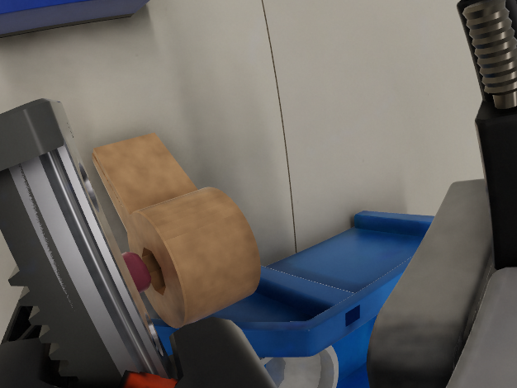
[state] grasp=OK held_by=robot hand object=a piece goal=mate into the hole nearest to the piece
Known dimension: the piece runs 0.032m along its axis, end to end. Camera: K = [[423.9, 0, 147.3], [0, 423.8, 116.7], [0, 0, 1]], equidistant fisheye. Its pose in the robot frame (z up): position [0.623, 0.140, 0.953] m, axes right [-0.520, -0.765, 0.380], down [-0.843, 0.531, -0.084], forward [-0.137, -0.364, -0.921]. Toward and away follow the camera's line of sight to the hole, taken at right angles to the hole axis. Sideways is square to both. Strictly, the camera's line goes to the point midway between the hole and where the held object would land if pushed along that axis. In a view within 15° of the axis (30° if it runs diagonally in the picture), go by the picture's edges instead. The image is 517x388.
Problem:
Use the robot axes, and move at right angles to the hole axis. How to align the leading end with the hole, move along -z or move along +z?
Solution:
+z
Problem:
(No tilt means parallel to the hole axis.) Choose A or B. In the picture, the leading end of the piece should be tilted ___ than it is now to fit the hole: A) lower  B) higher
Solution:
A
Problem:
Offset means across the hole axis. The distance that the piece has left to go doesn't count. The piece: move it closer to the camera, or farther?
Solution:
Closer
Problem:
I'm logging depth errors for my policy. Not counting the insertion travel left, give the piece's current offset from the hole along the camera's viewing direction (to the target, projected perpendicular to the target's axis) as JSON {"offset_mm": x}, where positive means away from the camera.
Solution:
{"offset_mm": 2}
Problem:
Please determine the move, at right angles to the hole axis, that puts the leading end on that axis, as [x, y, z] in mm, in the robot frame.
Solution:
[-1.6, 0.6, 2.4]
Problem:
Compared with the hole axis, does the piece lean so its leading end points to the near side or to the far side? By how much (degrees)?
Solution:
0°
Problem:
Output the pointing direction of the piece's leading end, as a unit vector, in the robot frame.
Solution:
[-0.20, -0.98, -0.06]
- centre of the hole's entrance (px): (153, 271)
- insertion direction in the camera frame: [0.90, -0.22, 0.39]
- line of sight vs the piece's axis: 74°
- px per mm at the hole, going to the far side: 0.9
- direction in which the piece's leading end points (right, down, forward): [0.83, -0.35, 0.44]
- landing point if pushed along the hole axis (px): (149, 264)
